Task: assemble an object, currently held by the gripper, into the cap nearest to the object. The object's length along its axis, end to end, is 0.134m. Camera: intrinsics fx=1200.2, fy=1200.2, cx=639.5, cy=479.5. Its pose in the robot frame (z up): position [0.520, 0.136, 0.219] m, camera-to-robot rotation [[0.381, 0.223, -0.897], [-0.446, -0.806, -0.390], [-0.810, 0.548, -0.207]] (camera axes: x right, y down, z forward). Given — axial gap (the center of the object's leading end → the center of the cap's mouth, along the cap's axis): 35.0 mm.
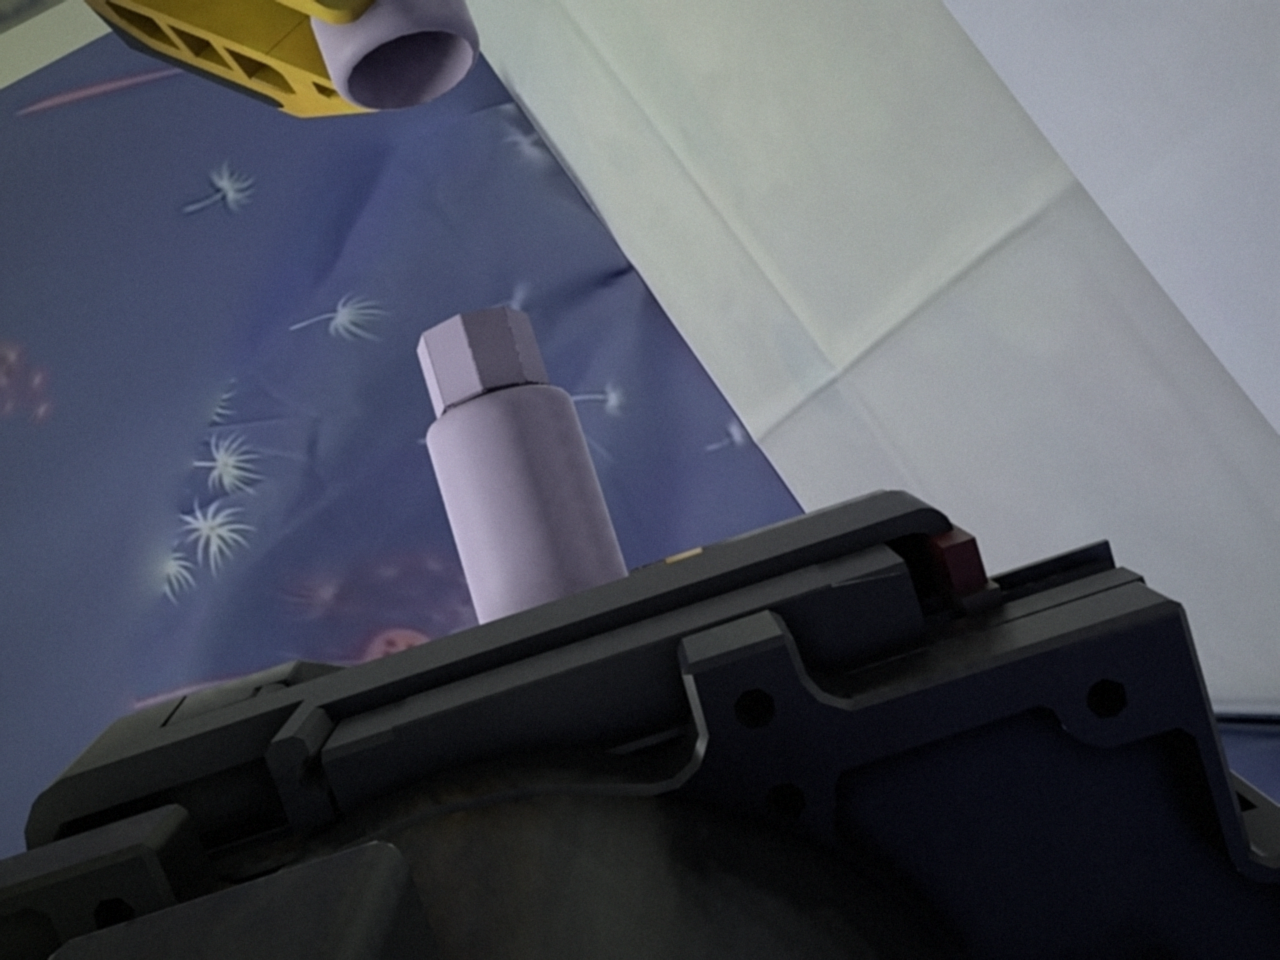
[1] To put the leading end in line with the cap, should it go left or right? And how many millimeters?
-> right, 4.9 mm
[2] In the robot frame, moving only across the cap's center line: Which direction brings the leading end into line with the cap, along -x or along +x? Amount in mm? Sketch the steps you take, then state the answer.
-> Move right ≈ 4.9 mm, along [0.21, -0.16, -0.96]
Move farther from the camera ≈ -11.5 mm, along [-0.85, -0.52, -0.10]
x: 4.9 × 0.21 + -11.5 × -0.85 = 10.8 mm
So: +x, 10.8 mm
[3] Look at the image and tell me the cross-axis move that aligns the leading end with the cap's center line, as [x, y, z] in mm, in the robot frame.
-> [10.8, 5.2, -3.5]
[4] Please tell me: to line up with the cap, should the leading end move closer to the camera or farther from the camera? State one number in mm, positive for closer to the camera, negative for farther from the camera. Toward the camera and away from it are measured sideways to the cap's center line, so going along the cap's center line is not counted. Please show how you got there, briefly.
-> Leading end at (472, 331), cap at (410, 71)
Gap along the axis ≈ 35.0 mm
Pushed straight in, it lands at (393, 121)
Its miss has a component of 41.6 px farther from the camera
Scale that way ≈ 3.6 px/mm
Offset = 41.6 / 3.6 = 11.6 mm
So: 11.6
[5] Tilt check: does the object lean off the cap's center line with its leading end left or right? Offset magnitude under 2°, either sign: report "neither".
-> right
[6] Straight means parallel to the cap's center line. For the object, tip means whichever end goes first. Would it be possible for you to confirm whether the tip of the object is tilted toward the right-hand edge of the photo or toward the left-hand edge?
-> It is tilted toward the right-hand edge.
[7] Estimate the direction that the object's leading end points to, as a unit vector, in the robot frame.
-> [-0.49, 0.82, -0.30]
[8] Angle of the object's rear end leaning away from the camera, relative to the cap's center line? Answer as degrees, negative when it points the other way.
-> -1
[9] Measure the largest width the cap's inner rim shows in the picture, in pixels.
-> 131 px
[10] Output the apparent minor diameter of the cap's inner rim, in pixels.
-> 70 px
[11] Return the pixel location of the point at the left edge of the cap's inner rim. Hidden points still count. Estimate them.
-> (348, 92)
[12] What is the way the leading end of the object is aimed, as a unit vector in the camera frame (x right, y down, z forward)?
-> [-0.30, -0.93, 0.19]
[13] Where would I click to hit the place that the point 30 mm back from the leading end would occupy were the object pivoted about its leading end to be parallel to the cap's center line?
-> (543, 523)
